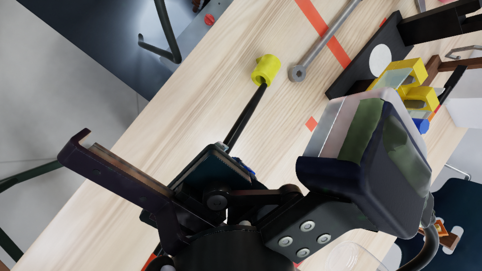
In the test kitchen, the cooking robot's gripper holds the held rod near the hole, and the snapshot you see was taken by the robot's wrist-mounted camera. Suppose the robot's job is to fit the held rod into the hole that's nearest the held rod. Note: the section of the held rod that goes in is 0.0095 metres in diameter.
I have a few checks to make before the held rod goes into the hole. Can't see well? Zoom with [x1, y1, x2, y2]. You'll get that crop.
[250, 40, 350, 140]
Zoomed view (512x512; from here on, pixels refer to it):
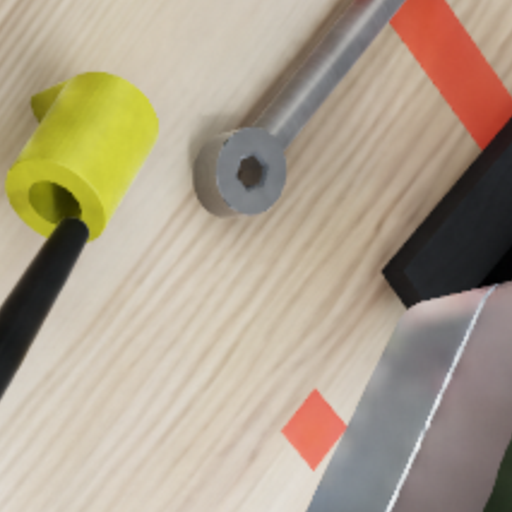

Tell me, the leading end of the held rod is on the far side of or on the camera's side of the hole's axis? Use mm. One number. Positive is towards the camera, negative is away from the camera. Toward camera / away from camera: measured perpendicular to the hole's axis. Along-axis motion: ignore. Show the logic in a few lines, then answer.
Leading end at [76, 225], hole at [54, 204]
Gap along the axis ≈ 5.0 mm
Pushed straight in, it lands at [86, 210]
Its miss has a component of 11.4 px towards the camera
Scale that way ≈ 2.7 px/mm
Offset = 11.4 / 2.7 = 4.2 mm
Final answer: +4.2

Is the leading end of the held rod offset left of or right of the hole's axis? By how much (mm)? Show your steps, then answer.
Leading end at [76, 225], hole at [54, 204]
Gap along the axis ≈ 5.0 mm
Pushed straight in, it lands at [86, 210]
Its miss has a component of 30.4 px right
Scale that way ≈ 4.2 px/mm
Offset = 30.4 / 4.2 = 7.2 mm
Final answer: Right, 7.2 mm

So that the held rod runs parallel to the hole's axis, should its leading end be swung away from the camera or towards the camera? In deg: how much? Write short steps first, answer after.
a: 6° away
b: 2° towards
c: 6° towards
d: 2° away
If it were straight, the held rod would be seen about 53° from end-on
It's seen about 47° from end-on
Its rear end leans 53 - 47 = 6° towards the camera, so its leading end points away from the camera
Final answer: c
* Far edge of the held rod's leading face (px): [70, 235]
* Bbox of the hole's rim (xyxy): [27, 180, 81, 226]
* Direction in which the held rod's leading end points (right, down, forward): [0.45, -0.77, 0.45]
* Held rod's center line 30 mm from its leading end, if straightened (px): [19, 320]
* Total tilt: 5°
